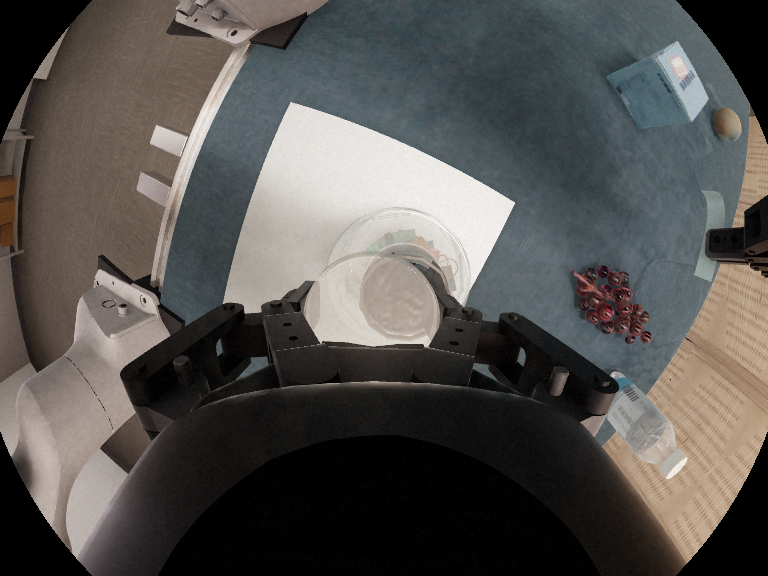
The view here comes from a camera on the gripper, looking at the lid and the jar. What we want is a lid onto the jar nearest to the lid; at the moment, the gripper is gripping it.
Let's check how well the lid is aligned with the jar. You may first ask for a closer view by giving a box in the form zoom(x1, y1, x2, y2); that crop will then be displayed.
zoom(250, 160, 490, 400)
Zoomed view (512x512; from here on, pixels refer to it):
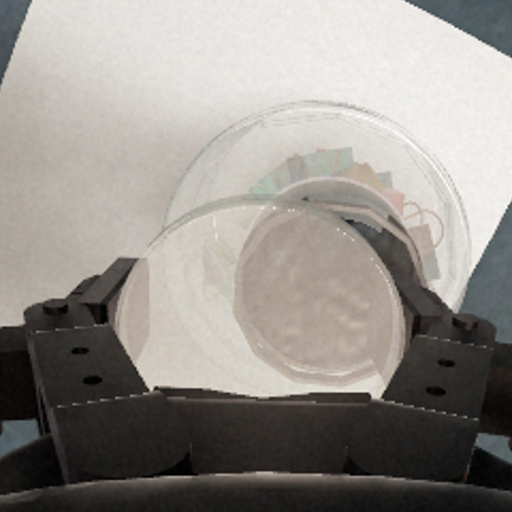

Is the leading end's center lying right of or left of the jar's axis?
left

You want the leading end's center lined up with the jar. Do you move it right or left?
right

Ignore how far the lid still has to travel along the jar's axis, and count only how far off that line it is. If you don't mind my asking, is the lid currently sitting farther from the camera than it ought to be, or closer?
closer

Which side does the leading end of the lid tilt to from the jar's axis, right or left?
left

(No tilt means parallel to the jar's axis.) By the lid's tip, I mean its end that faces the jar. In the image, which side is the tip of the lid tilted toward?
Left

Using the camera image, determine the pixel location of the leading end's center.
[259, 332]

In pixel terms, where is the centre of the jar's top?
[330, 300]

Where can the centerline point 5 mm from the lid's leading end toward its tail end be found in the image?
[259, 342]

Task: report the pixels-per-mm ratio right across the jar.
3.8

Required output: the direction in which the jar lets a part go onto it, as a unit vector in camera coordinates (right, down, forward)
[0.05, -0.30, 0.95]

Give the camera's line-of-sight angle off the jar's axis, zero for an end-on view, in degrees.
20 degrees

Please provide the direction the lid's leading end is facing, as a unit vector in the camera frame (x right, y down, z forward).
[-0.04, -0.29, 0.96]

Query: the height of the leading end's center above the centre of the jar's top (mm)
34 mm

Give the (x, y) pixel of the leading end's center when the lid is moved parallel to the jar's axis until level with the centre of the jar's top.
[271, 282]
